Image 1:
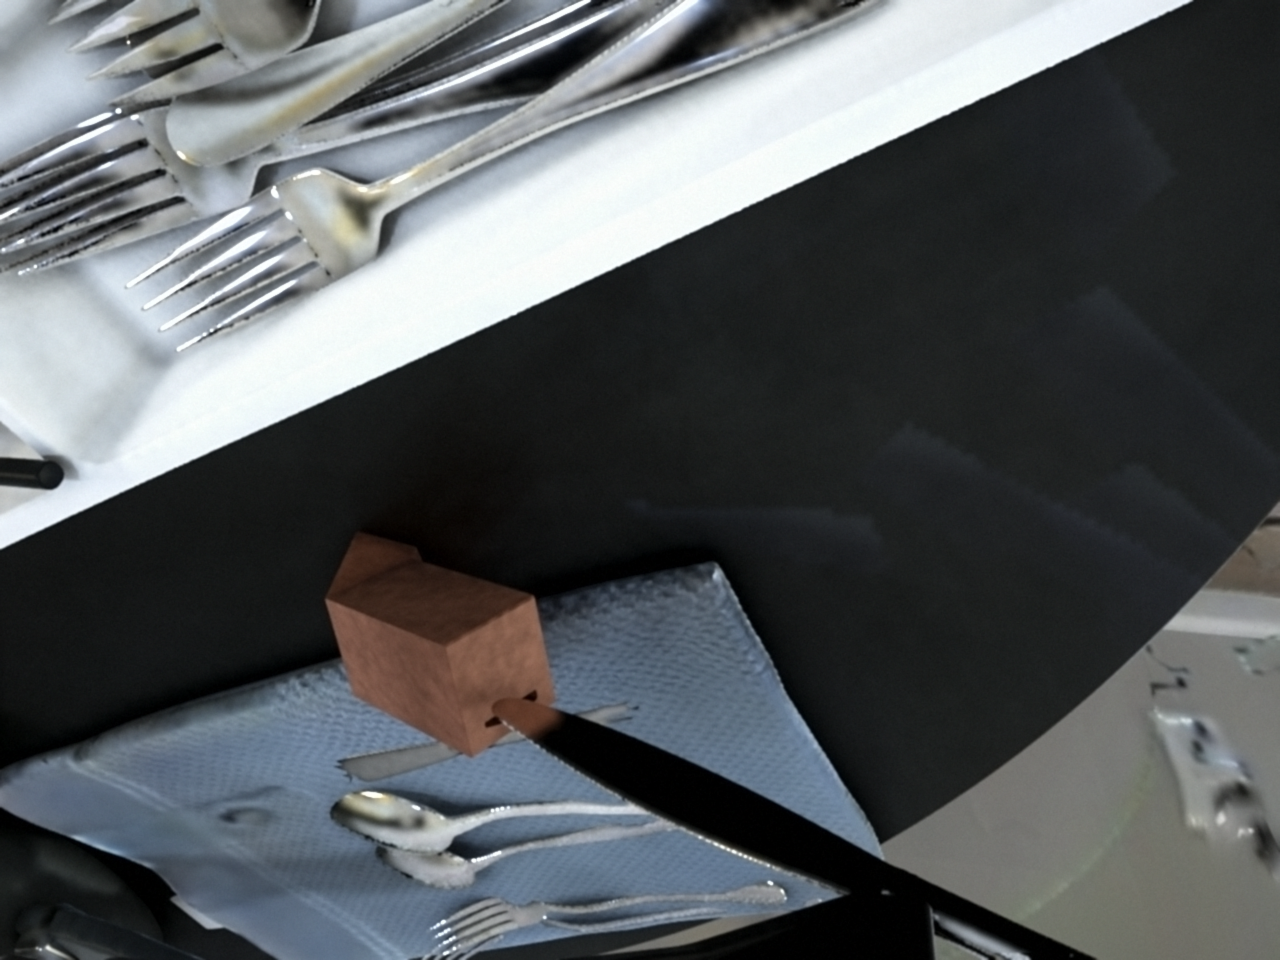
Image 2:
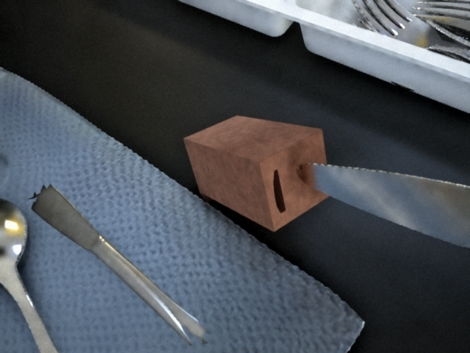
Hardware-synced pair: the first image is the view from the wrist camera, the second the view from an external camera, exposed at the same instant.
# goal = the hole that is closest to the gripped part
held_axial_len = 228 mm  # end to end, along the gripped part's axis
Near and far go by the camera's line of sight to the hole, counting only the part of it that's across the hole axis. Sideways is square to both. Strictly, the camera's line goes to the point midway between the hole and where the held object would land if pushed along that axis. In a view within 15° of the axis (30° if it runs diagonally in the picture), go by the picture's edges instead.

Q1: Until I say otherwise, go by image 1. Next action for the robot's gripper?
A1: Move the gripped part 10.2 mm farther from the camera. Then slide it straight in.
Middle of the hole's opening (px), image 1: (512, 711)
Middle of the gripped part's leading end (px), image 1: (496, 702)
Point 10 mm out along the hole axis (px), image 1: (536, 722)
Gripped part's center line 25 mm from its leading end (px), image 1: (559, 732)
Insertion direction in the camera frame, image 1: [-0.73, -0.11, 0.68]
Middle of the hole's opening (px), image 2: (278, 192)
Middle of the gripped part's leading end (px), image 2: (296, 171)
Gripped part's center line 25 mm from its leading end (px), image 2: (349, 187)
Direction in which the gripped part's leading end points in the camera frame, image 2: [-0.55, -0.22, 0.81]
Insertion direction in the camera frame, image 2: [-0.56, -0.22, 0.80]
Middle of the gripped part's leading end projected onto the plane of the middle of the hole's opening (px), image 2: (290, 169)
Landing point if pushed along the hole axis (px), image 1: (487, 698)
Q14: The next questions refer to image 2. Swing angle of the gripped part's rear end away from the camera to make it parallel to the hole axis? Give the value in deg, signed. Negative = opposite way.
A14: 1.2
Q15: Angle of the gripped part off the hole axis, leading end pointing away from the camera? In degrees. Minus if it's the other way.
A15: 1.2
